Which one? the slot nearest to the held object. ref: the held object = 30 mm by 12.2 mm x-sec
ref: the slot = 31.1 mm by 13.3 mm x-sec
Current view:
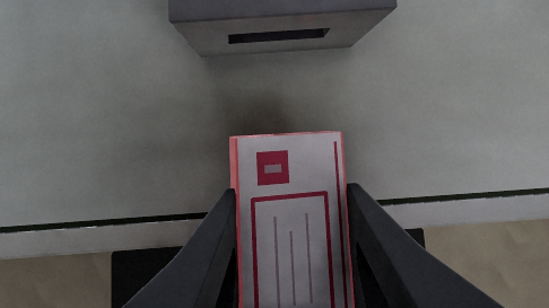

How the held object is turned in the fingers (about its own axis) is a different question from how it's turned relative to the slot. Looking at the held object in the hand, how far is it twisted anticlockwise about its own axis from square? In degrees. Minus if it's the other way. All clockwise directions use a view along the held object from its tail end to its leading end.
-15

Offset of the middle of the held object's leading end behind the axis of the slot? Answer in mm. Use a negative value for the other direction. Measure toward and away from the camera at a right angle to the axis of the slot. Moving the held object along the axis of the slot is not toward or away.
-6.2

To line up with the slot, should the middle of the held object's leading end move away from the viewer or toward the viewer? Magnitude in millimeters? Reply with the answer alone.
Away, 6.2 mm

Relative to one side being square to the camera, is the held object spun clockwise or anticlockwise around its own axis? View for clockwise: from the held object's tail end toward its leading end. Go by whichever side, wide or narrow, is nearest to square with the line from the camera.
Clockwise

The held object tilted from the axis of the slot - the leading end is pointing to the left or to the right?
Right

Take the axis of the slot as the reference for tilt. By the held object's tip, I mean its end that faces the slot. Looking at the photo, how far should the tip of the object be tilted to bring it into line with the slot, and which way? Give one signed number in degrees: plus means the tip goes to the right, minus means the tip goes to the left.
-2°

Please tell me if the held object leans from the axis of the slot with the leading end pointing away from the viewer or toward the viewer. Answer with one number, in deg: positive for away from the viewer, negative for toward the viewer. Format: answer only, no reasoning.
-1

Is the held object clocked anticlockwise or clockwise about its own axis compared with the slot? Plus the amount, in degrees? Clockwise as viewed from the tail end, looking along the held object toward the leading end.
Clockwise, 11°
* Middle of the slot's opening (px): (277, 36)
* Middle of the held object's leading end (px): (284, 134)
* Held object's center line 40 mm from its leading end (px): (292, 284)
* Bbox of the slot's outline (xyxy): [225, 27, 330, 44]
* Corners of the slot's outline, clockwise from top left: (225, 34), (330, 27), (323, 37), (228, 44)
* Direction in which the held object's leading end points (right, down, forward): [-0.05, -0.99, 0.14]
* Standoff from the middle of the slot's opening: 29.8 mm
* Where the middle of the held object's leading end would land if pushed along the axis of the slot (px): (276, 31)
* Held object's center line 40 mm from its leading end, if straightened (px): (296, 285)
